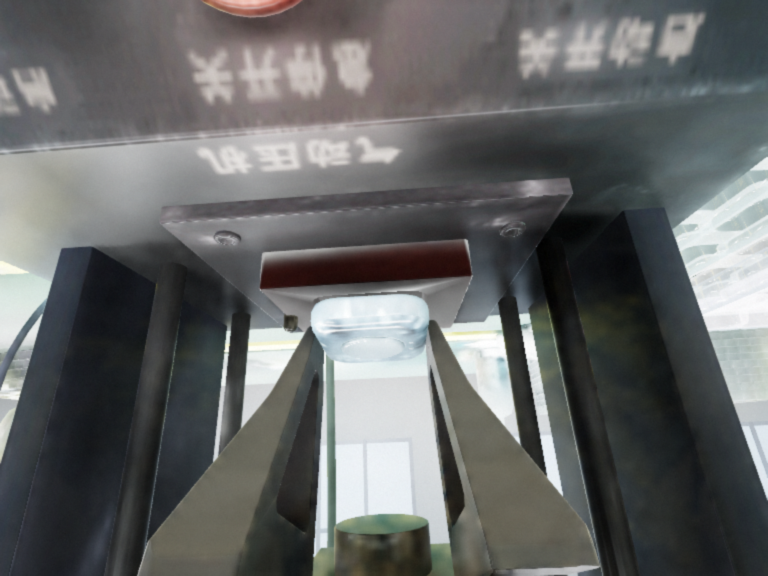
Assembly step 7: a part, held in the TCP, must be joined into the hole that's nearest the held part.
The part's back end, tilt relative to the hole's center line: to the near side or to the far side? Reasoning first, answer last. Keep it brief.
Leading end at (372, 320)
10 mm back along its center line: (373, 346)
If it were straight, that would be at (373, 347)
The difference has a component of 0.7 px to the near side
At about 0.59 px/mm, that's 0.7 / 0.59 = 1.2 mm
Its back end leans asin(1.2 / 10) = 7° that way, so its leading end points to the far side
Answer: Near side
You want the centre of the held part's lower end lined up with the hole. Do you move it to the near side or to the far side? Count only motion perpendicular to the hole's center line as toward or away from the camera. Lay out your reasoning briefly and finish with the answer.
Leading end at (372, 320), hole at (373, 312)
Gap along the axis ≈ 13.5 mm
Pushed straight in, it lands at (371, 286)
Its miss has a component of 26.0 px to the near side
Scale that way ≈ 0.77 px/mm
Offset = 26.0 / 0.77 = 33.8 mm
Answer: Far side
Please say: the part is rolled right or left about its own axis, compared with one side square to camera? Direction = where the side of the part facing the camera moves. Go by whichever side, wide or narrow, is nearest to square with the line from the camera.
Left
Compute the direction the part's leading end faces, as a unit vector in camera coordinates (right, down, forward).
[-0.04, -0.89, 0.46]
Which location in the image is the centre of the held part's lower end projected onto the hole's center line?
(374, 341)
